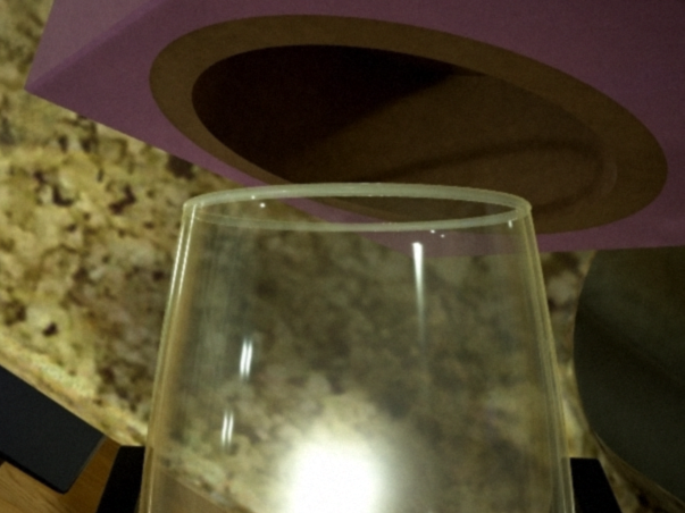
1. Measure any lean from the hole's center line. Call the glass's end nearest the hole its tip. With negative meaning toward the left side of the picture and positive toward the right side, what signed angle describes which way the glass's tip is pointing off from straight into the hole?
-13°

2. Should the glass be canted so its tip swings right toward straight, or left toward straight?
Right

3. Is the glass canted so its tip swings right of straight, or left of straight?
Left

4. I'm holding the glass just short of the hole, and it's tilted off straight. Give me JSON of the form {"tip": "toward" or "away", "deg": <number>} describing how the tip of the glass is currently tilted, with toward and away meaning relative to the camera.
{"tip": "toward", "deg": 10}

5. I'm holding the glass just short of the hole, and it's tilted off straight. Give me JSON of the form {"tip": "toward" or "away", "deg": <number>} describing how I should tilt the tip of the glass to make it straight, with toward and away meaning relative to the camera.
{"tip": "away", "deg": 10}

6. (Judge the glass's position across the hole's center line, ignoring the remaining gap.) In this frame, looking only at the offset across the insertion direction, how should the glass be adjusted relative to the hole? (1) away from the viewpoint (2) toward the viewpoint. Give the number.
2

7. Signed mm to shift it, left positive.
-5.4 mm

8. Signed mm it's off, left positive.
5.4 mm
